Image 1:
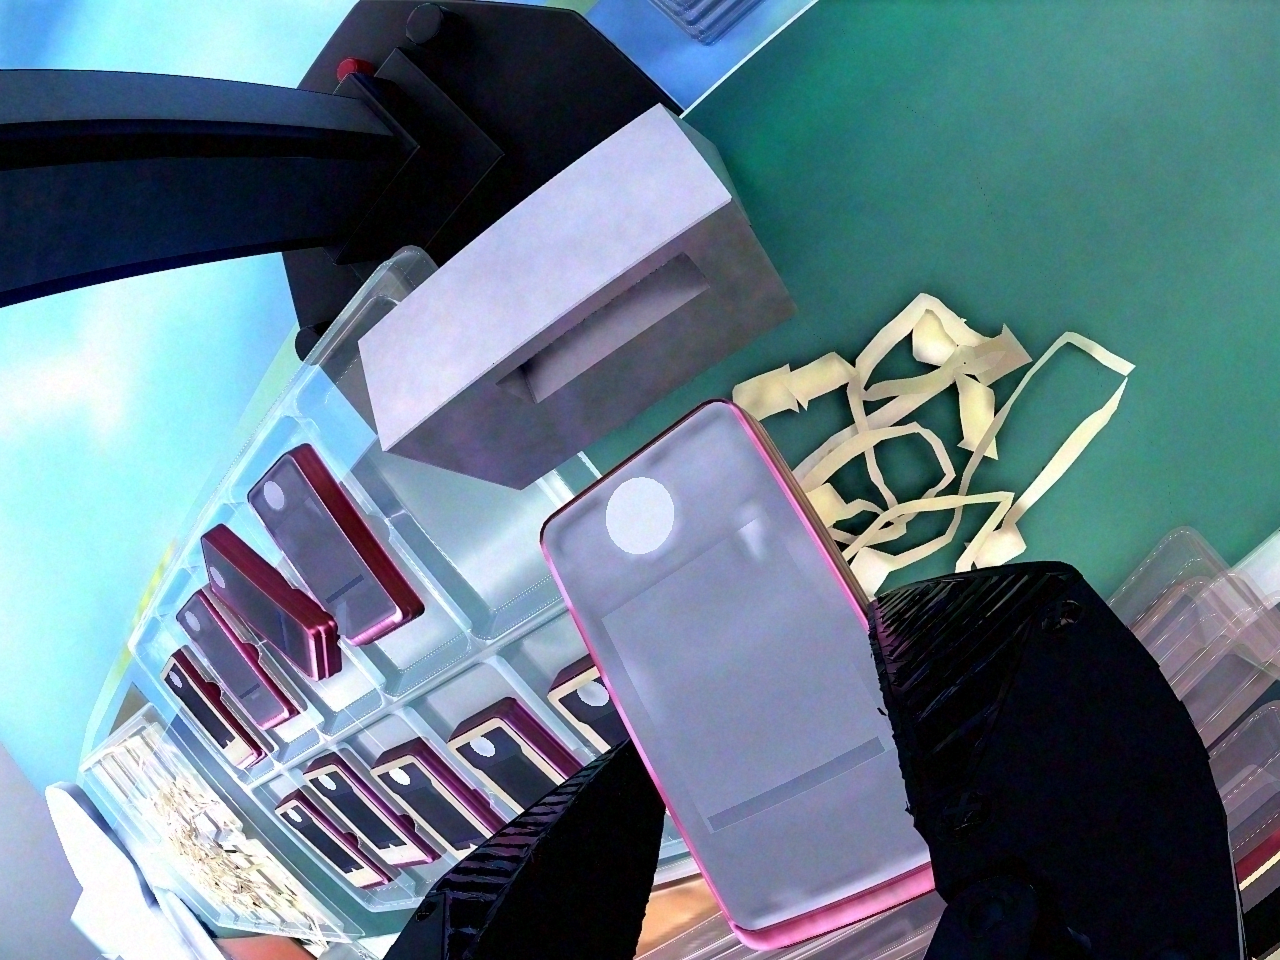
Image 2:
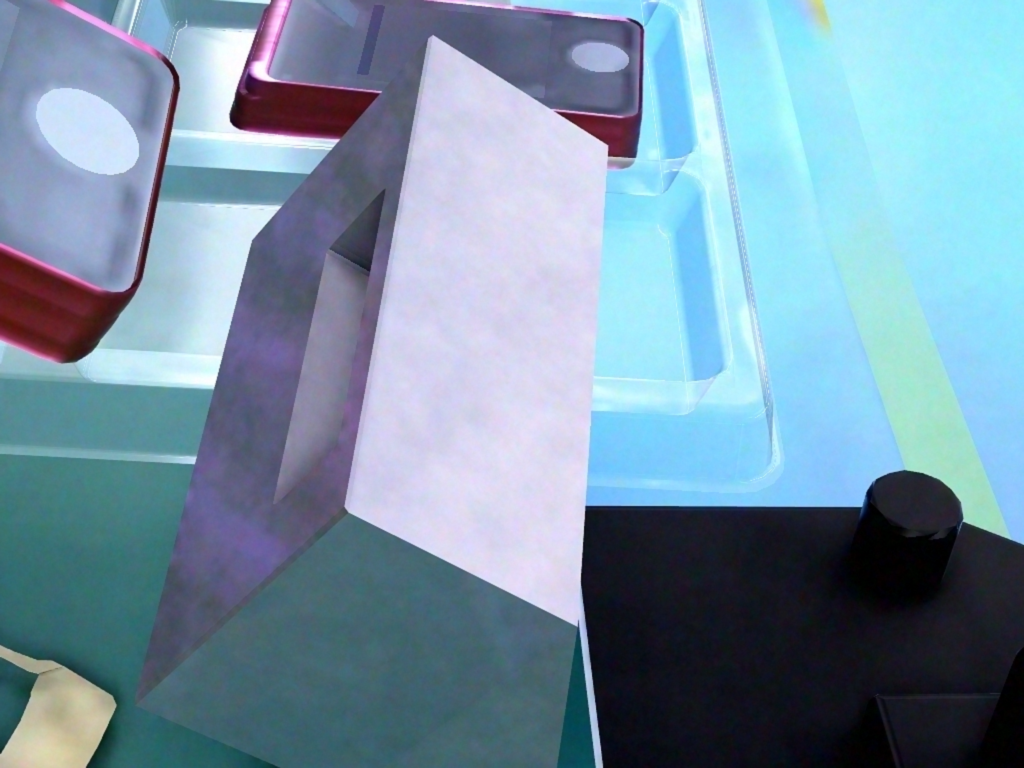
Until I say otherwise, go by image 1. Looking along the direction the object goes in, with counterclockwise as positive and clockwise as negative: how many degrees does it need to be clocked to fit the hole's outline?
-2°
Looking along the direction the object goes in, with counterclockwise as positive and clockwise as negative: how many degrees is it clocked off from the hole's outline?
2°
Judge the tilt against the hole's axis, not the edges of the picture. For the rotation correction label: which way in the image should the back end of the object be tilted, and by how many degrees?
Left, 4°
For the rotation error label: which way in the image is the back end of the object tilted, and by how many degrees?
Right, 4°
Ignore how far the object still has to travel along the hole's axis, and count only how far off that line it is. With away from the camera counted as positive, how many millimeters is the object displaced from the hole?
4.0 mm
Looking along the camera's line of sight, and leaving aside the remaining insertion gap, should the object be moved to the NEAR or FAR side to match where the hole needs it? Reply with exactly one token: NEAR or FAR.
NEAR
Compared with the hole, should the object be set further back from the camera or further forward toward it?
Further forward
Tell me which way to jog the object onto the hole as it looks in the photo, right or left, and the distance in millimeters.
Right, 5.2 millimeters
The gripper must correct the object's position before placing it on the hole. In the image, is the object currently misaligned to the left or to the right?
To the left
